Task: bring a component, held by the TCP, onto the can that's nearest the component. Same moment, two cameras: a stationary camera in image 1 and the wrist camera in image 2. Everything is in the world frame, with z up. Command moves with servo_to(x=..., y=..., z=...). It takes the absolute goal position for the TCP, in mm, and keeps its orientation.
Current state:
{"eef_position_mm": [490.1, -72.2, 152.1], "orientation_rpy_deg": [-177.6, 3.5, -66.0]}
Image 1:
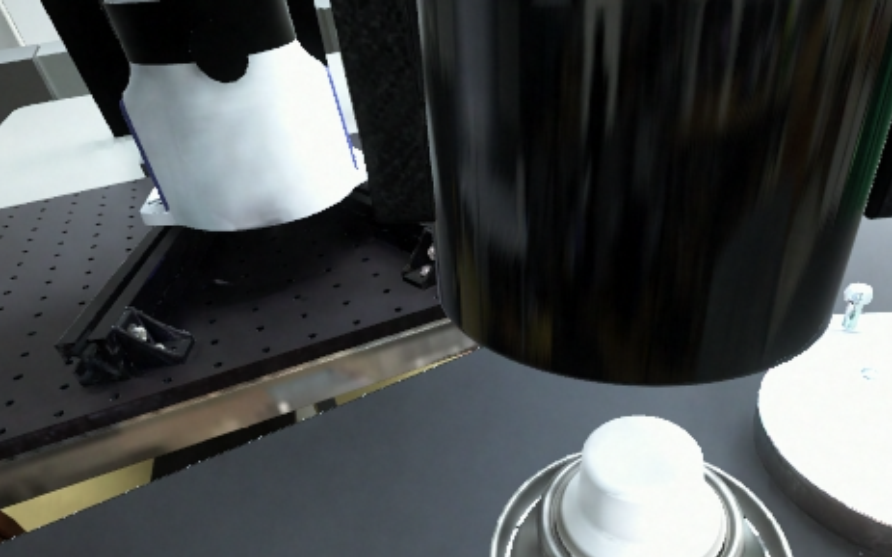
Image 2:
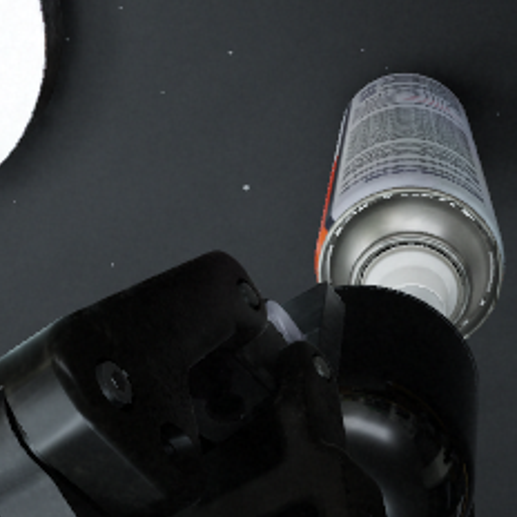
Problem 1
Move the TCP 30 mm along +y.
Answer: servo_to(x=490.1, y=-42.2, z=152.1)
